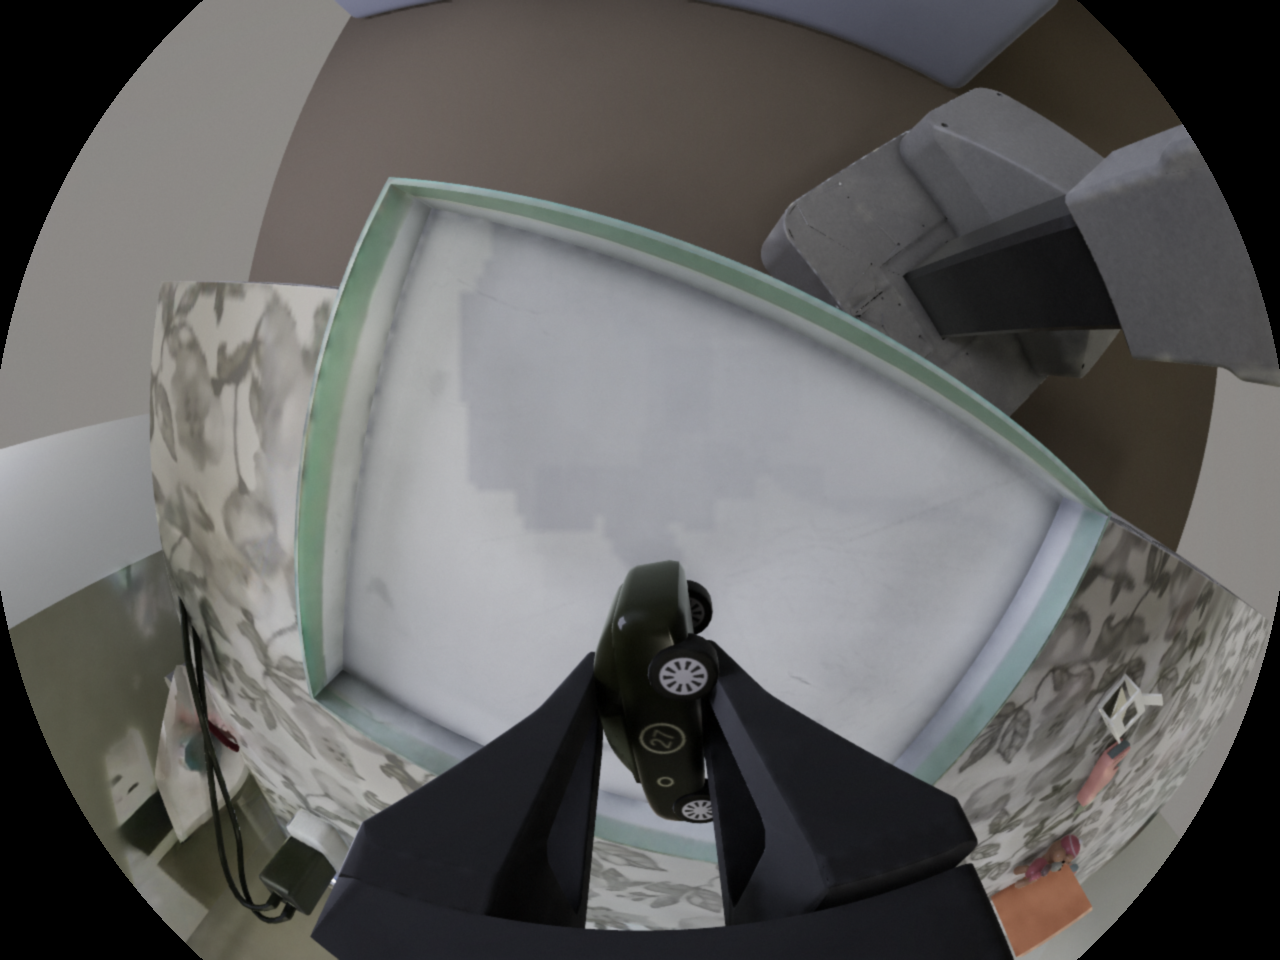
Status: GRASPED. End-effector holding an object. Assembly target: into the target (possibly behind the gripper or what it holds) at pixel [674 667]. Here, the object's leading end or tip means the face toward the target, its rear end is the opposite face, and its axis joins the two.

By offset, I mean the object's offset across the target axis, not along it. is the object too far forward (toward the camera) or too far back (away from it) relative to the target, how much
too far forward, 13.5 mm
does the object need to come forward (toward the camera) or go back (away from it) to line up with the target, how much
back, 13.5 mm
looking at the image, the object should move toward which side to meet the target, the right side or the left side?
the left side
